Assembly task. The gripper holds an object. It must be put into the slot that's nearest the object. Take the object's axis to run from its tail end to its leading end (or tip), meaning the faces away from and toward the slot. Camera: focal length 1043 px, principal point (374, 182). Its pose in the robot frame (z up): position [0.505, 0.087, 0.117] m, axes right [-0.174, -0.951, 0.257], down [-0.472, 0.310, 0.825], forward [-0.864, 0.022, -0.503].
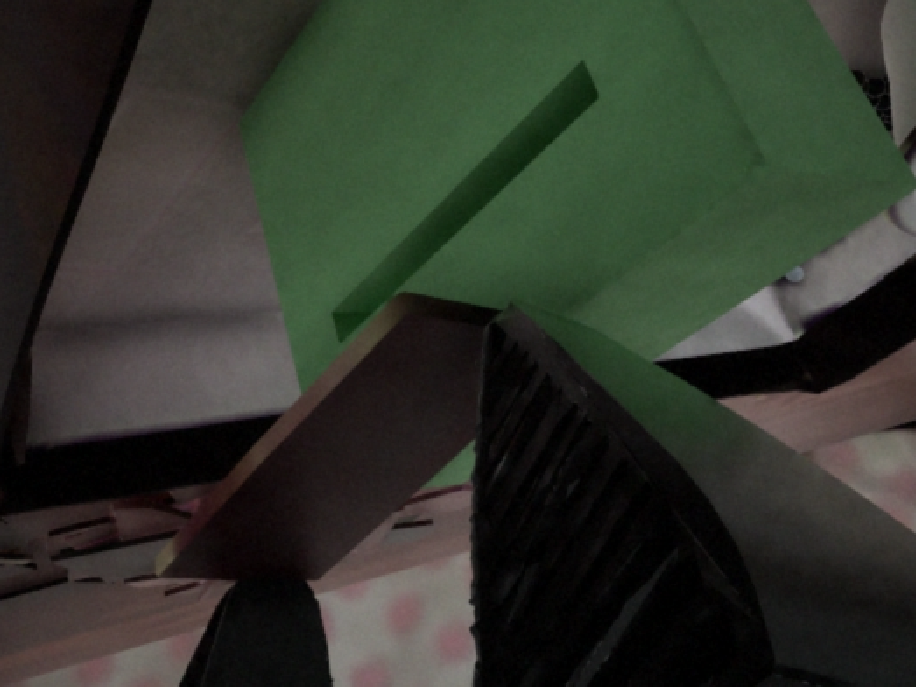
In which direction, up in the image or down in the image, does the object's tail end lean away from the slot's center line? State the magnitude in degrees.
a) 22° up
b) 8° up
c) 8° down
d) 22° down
b

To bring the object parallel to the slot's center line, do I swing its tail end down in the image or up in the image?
down

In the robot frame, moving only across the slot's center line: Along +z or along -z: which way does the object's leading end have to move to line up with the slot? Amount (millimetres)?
-z, 30 mm

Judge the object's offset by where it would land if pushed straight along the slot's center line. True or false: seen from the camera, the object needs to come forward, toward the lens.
False

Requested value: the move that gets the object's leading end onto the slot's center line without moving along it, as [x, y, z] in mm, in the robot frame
[7.8, -6.7, -29.9]

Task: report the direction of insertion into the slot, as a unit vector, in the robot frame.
[-0.65, -0.76, 0.00]

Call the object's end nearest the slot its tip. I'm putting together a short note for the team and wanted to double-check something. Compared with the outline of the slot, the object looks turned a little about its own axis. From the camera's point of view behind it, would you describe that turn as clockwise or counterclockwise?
Counterclockwise

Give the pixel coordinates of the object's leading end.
(431, 471)

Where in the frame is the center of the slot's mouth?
(444, 221)

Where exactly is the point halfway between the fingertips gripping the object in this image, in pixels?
(386, 428)

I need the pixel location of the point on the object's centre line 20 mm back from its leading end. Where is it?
(288, 458)

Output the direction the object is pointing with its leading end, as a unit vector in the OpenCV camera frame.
[0.83, 0.21, 0.52]

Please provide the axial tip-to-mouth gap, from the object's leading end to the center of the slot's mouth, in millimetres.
6 mm

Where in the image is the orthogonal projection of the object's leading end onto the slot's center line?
(407, 219)

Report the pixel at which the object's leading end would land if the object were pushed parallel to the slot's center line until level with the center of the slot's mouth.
(469, 467)
